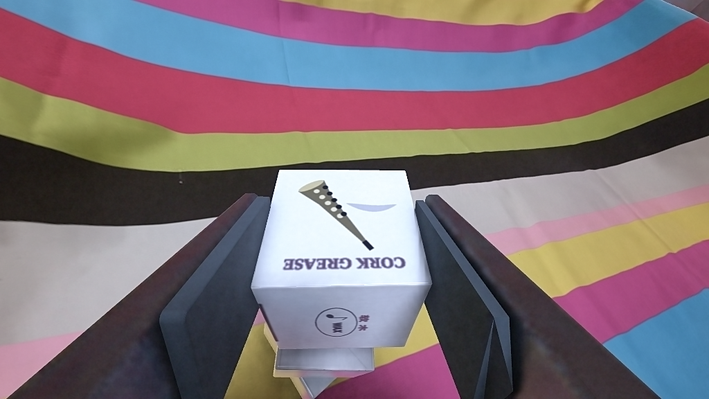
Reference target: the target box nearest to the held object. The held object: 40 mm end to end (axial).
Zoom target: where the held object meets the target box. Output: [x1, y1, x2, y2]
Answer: [210, 110, 480, 380]
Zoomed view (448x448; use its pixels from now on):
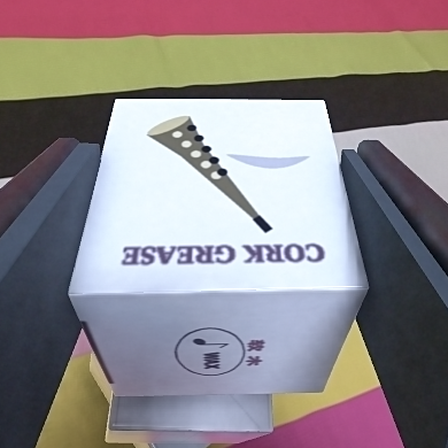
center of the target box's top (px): (198, 332)
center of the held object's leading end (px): (220, 298)
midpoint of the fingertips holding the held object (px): (220, 202)
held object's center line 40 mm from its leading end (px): (220, 173)
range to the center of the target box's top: 13.3 cm
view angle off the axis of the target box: 18.0°
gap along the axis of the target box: 27.7 mm
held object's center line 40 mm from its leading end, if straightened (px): (280, 212)
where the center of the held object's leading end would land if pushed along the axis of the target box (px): (196, 332)
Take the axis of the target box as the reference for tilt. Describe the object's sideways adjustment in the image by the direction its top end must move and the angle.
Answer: Right, 13.2°
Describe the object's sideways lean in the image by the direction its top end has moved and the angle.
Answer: Left, 13.2°
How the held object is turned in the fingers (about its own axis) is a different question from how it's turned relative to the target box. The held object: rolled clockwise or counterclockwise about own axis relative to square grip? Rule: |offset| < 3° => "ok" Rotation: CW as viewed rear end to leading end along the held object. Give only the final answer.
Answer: ok
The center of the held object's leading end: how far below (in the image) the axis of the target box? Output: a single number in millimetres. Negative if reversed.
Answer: -0.1
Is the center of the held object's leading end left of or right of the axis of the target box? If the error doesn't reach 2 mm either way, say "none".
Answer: none
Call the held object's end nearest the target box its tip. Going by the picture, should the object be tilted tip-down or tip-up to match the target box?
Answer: tip-up
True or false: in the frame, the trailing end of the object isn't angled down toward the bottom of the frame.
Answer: True
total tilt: 16.3°
